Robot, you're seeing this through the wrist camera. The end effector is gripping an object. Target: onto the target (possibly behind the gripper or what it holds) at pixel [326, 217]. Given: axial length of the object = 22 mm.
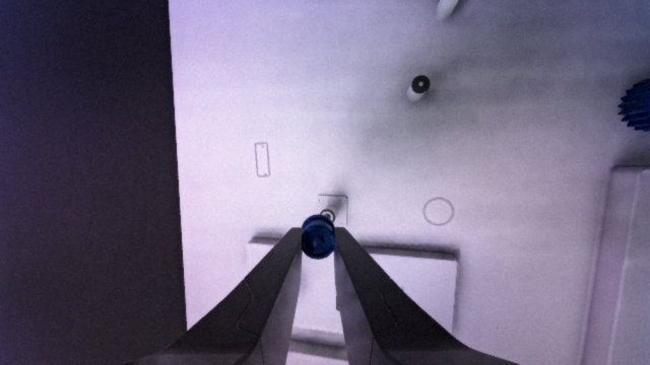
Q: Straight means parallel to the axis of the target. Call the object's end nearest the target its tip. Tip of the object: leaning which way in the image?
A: Left
